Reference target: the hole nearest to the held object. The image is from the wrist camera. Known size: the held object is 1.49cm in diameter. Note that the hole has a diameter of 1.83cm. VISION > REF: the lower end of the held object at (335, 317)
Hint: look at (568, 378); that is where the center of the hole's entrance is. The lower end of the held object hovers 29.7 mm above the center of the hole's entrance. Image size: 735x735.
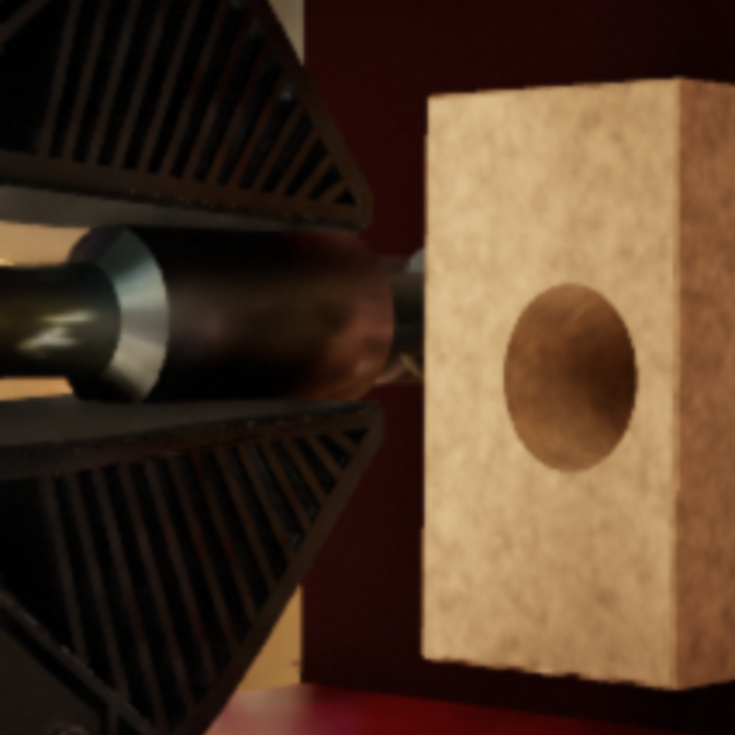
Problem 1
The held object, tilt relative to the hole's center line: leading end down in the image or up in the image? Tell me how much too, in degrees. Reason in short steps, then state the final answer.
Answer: Leading end at (335, 317)
20 mm back along its center line: (128, 320)
If it were straight, that would be at (127, 315)
The difference has a component of 4.6 px down in the image
At about 12.65 px/mm, that's 4.6 / 12.65 = 0.4 mm
Its tail end leans asin(0.4 / 20) = 1° that way, so its leading end points up in the image
Final answer: 1 degree up
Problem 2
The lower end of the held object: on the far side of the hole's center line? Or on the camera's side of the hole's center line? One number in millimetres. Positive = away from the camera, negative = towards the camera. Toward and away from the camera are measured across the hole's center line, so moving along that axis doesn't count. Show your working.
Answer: Leading end at (335, 317), hole at (568, 378)
Gap along the axis ≈ 29.7 mm
Pushed straight in, it lands at (588, 319)
Its miss has a component of 19.5 px towards the camera
Scale that way ≈ 7.34 px/mm
Offset = 19.5 / 7.34 = 2.7 mm
Final answer: -2.7
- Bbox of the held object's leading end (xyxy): [279, 230, 393, 403]
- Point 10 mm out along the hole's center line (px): (489, 379)
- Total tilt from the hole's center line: 1 degree
